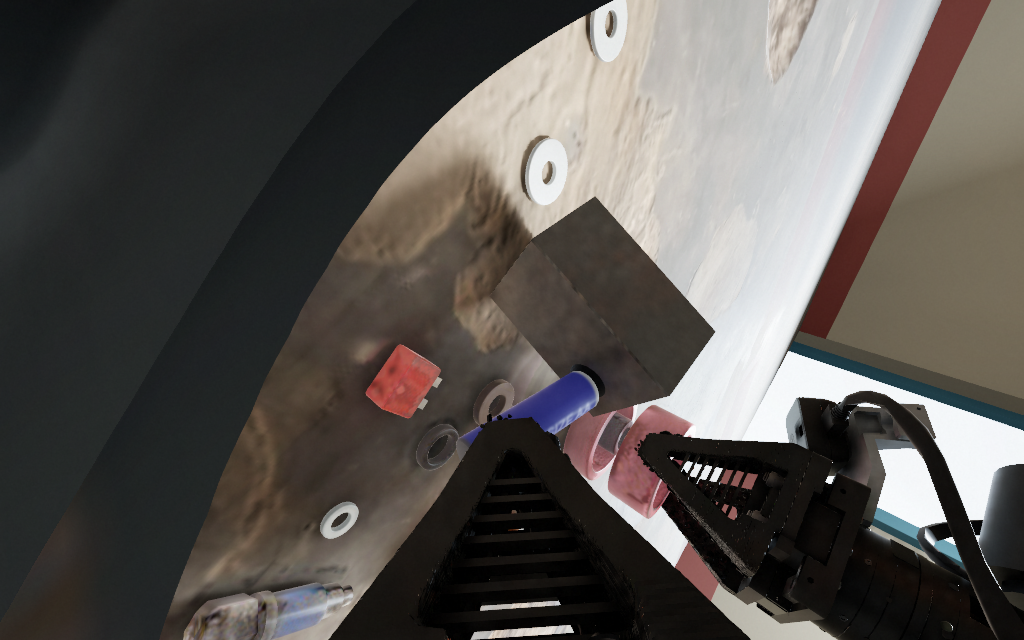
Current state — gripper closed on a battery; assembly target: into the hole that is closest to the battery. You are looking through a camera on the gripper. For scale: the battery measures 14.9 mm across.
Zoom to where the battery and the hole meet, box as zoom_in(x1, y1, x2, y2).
zoom_in(520, 310, 650, 440)
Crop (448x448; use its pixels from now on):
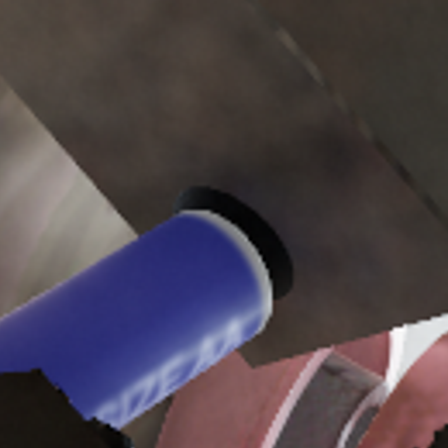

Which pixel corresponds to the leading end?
x=229, y=265

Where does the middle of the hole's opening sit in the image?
x=231, y=244

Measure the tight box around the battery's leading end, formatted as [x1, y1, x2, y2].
[182, 207, 279, 322]

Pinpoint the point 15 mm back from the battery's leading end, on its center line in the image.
x=131, y=327

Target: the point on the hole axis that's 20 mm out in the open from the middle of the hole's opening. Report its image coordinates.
x=120, y=366

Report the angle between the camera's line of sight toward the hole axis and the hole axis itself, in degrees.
57

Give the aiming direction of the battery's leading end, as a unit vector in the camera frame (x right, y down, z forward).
[0.77, -0.33, 0.55]

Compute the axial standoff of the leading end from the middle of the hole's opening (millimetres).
2.4

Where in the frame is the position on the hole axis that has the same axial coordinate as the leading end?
x=219, y=257

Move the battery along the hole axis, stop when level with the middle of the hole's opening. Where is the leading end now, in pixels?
x=241, y=251

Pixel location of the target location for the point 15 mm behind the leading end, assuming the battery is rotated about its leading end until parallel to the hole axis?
x=146, y=357

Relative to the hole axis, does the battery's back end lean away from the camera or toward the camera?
Toward

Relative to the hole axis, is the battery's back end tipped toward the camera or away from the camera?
Toward
